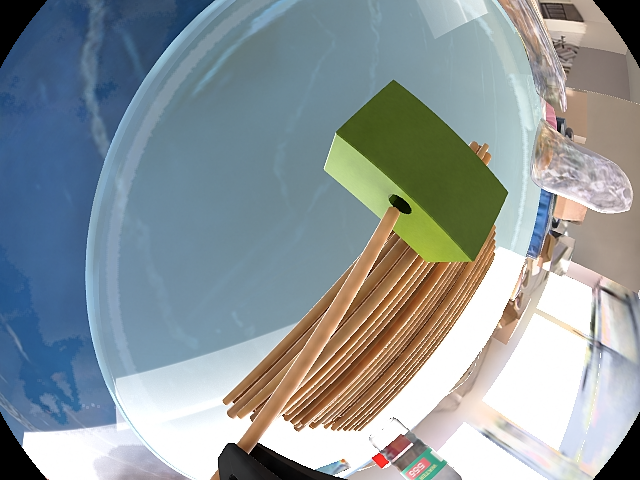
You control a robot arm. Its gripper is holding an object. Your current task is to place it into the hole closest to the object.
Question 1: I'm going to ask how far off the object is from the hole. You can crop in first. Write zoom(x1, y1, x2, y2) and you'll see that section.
zoom(340, 170, 440, 270)
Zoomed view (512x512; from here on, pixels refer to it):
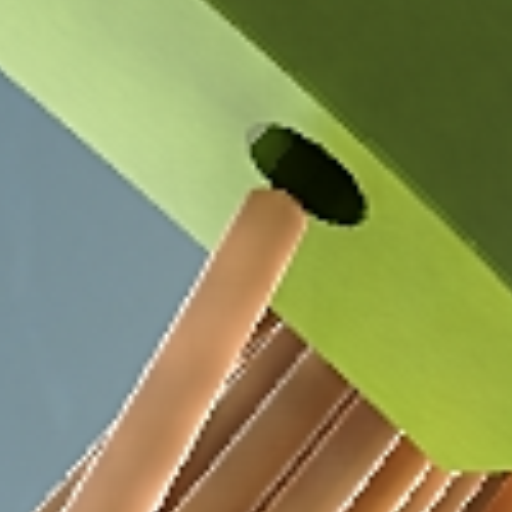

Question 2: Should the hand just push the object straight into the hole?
No. Swing the object's tail end 9° left, pivoting on its leading end. Then guide it straight in.

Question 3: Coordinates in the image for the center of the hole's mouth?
[305, 176]

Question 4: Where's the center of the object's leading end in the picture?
[281, 200]

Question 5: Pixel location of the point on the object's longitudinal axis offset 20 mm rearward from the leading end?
[156, 429]

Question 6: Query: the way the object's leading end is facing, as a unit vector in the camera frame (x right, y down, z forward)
[0.52, -0.85, 0.13]

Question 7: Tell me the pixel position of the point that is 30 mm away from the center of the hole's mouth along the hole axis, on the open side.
[61, 484]

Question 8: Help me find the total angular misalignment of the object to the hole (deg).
9°
